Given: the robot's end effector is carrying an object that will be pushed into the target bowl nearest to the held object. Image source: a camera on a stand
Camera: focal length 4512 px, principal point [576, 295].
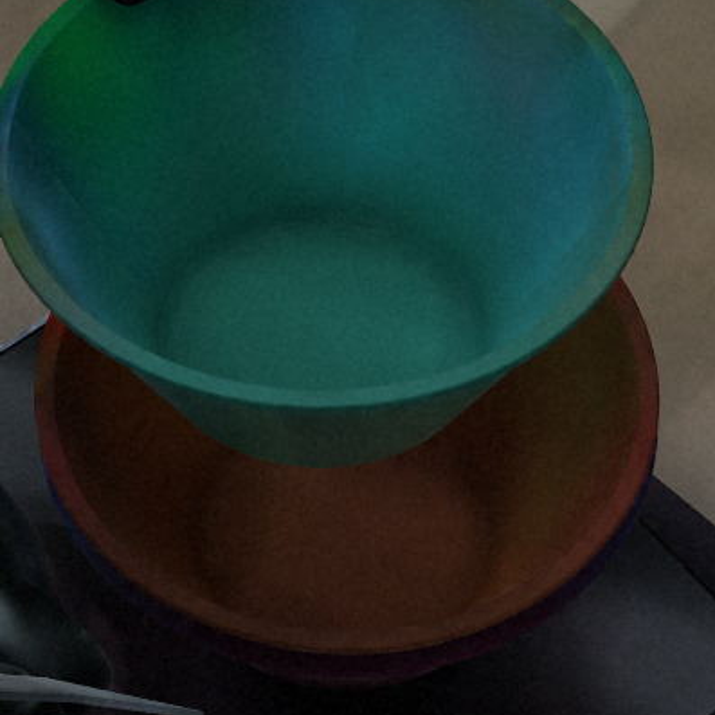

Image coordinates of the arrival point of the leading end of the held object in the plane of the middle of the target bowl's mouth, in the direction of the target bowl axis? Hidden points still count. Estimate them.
[320, 387]

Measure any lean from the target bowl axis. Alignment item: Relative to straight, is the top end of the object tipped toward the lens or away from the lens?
The top end is tipped 3° away from the lens.

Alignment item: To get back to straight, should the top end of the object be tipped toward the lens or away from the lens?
The top end should be tipped 3° toward the lens.

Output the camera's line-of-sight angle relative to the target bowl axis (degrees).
36 degrees

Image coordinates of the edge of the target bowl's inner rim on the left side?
[56, 378]

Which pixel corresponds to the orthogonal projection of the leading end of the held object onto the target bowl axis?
[349, 342]

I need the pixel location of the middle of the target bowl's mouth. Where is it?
[348, 385]

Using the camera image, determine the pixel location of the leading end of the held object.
[321, 343]

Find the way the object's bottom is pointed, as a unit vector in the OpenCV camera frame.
[-0.05, 0.65, 0.76]

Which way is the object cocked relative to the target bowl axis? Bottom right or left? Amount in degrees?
right, 1 degree

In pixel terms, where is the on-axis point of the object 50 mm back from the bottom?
[322, 166]

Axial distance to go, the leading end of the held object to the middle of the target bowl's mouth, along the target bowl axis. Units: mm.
14 mm

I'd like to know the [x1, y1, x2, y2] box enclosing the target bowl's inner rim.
[56, 160, 636, 628]

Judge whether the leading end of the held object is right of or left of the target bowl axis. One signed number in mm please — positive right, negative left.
-5

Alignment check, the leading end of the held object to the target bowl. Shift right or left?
right

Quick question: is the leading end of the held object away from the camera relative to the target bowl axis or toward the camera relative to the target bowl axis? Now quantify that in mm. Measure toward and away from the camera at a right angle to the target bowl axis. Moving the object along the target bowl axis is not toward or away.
0 mm

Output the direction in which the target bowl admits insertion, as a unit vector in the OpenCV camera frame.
[-0.06, 0.60, 0.80]
